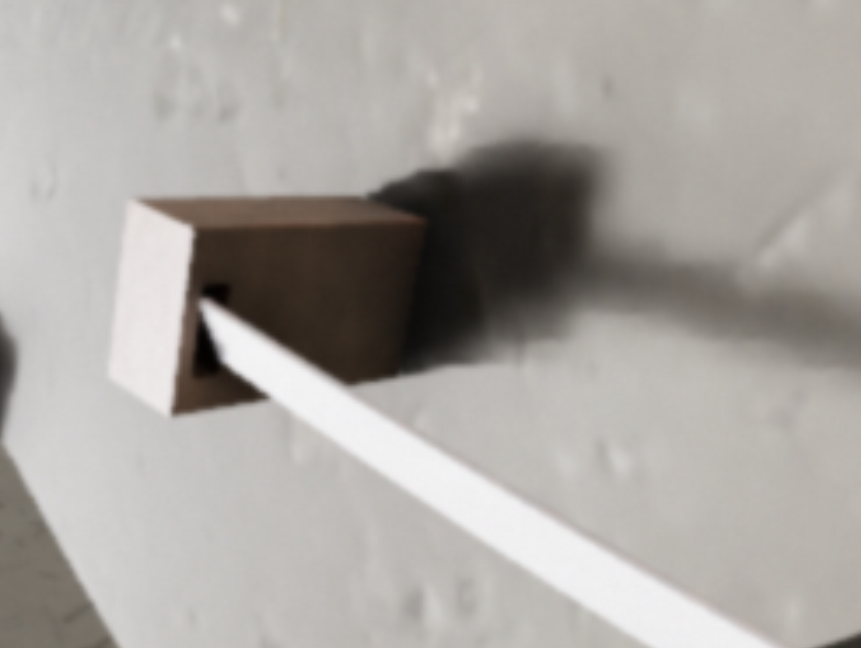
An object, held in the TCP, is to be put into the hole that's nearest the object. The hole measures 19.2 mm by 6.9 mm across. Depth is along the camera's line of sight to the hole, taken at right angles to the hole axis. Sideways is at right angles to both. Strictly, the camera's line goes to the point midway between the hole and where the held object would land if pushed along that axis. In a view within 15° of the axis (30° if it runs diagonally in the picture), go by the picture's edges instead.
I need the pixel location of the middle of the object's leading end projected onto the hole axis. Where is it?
[213, 333]

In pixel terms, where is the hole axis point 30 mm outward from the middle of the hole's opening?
[310, 386]

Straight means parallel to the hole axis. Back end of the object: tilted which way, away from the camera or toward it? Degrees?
Toward the camera, 10°

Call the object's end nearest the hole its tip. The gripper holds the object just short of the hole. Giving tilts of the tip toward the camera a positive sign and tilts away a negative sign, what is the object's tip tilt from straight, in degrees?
-10°

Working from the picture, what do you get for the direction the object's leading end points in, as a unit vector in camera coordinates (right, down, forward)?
[-0.68, -0.27, 0.68]

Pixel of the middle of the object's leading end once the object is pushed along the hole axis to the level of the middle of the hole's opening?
[210, 328]

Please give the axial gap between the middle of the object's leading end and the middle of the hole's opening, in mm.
0.9

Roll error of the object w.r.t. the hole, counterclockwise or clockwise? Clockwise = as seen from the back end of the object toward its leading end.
Counterclockwise

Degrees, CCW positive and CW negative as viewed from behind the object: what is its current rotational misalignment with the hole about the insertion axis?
28°

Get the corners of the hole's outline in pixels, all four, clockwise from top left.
[202, 285], [230, 283], [218, 375], [190, 379]

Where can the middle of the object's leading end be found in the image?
[213, 329]

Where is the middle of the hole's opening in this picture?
[210, 331]

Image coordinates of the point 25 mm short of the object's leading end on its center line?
[277, 372]

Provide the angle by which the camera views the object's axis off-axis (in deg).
33
